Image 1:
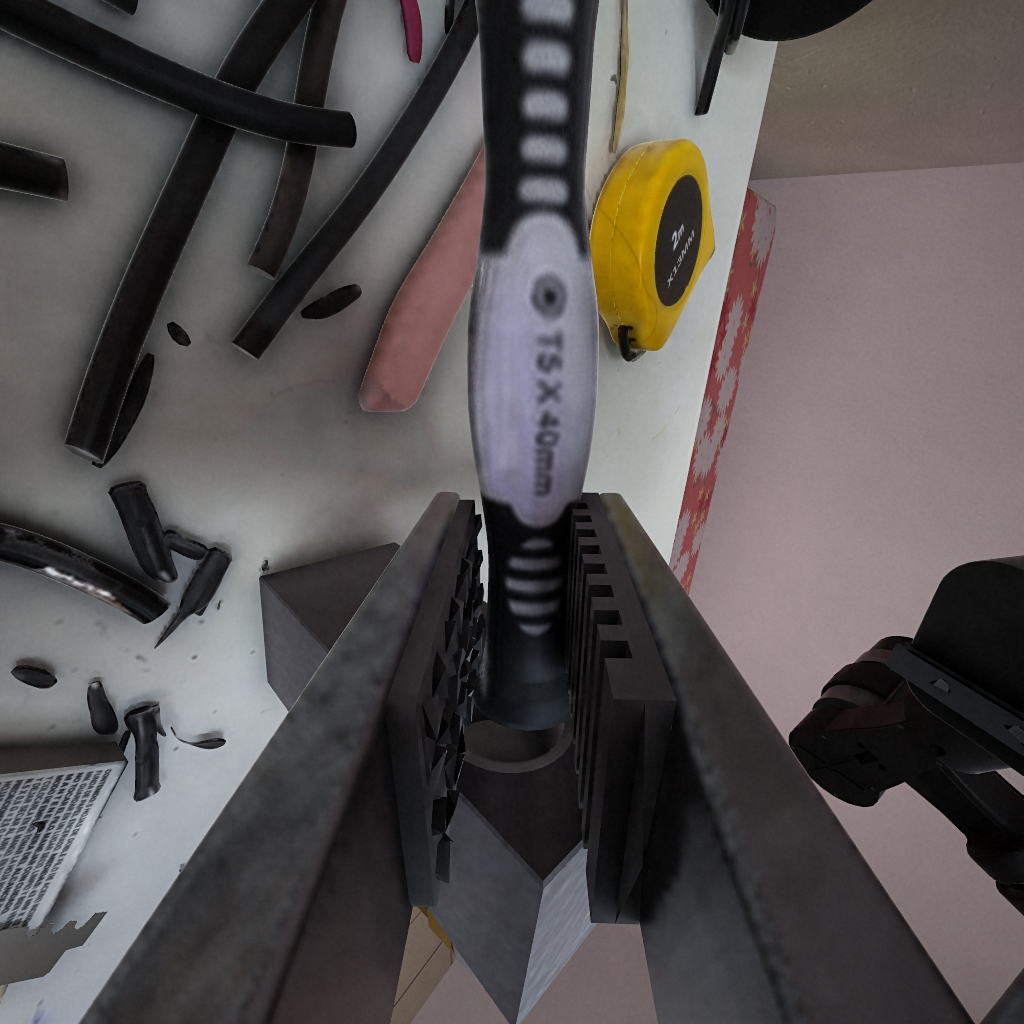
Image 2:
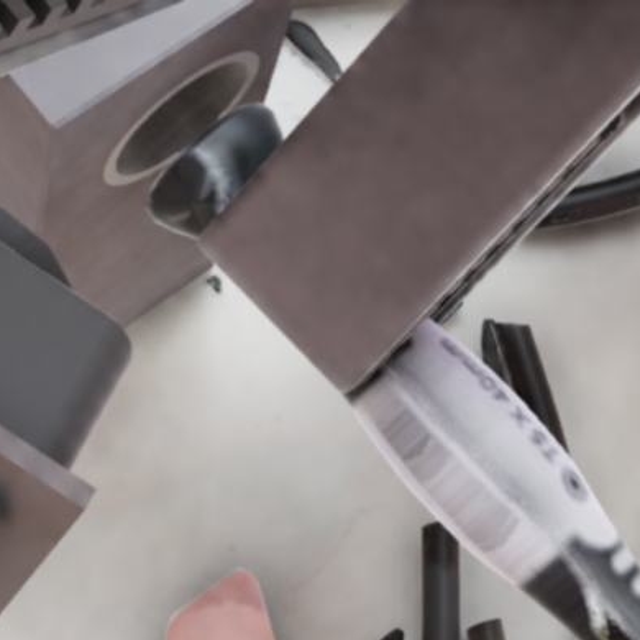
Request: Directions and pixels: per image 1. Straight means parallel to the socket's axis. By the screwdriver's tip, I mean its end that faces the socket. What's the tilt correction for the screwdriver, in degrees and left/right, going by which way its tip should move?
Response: 6° left
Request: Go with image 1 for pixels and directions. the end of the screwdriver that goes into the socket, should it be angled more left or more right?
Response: left
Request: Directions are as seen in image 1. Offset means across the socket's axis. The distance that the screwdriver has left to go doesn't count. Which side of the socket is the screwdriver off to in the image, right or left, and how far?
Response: Right, 3.2 mm
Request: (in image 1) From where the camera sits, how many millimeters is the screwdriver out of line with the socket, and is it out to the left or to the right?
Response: 3.2 mm, to the right
